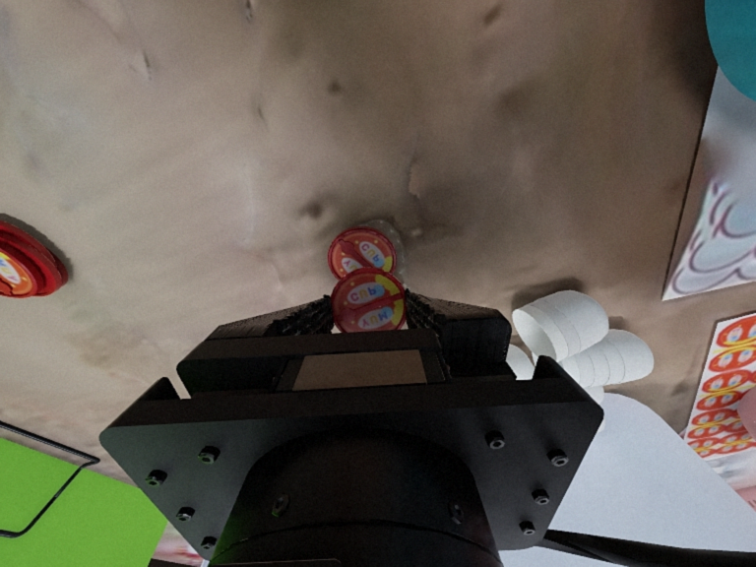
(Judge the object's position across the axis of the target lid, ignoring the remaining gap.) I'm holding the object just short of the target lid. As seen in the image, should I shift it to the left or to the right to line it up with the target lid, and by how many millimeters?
To the left, 7 mm
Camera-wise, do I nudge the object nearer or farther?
nearer
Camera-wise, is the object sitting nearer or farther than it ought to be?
farther
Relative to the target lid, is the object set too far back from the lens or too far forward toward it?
Too far back from the lens, 14 mm.
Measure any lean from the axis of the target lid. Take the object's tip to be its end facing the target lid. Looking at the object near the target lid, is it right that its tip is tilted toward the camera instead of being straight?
No
